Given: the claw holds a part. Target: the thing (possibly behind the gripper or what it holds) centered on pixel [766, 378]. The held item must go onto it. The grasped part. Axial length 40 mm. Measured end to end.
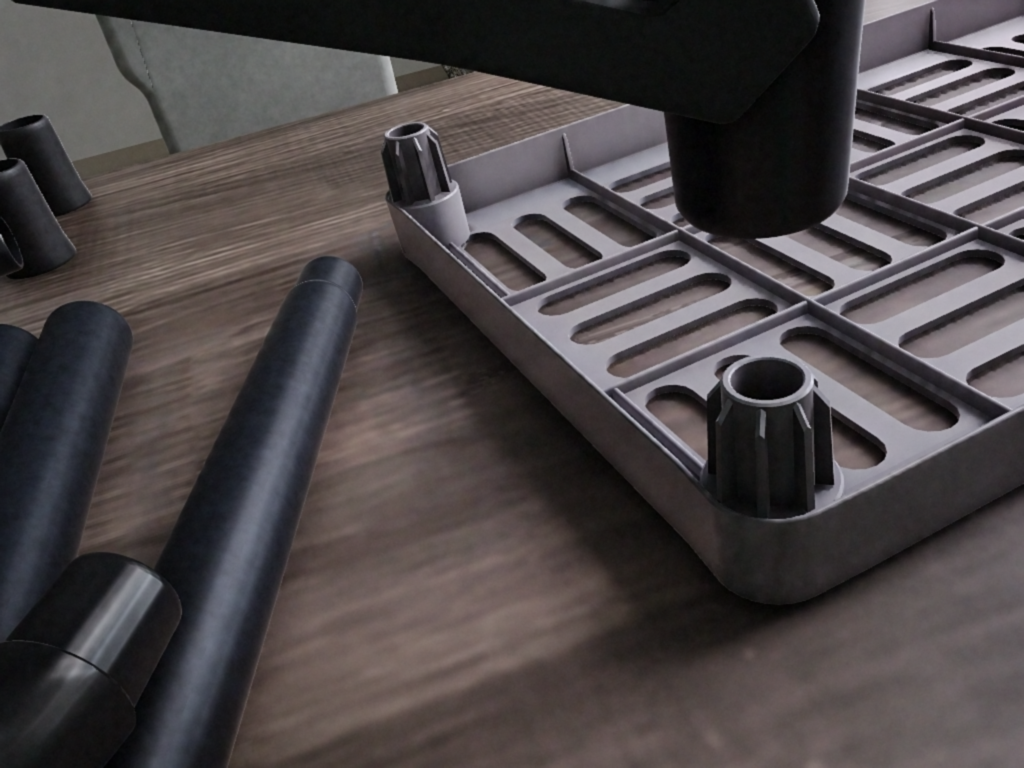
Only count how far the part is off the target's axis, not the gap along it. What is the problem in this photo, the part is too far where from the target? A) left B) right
A

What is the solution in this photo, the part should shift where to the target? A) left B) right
B

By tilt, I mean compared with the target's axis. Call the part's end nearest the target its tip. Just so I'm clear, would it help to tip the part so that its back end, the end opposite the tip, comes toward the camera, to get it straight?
No

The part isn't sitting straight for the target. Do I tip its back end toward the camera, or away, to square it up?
Away

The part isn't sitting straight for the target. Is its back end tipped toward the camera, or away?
Toward

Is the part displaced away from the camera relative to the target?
No

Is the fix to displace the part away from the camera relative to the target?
Yes

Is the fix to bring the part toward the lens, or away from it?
Away from the lens, 2.7 mm.
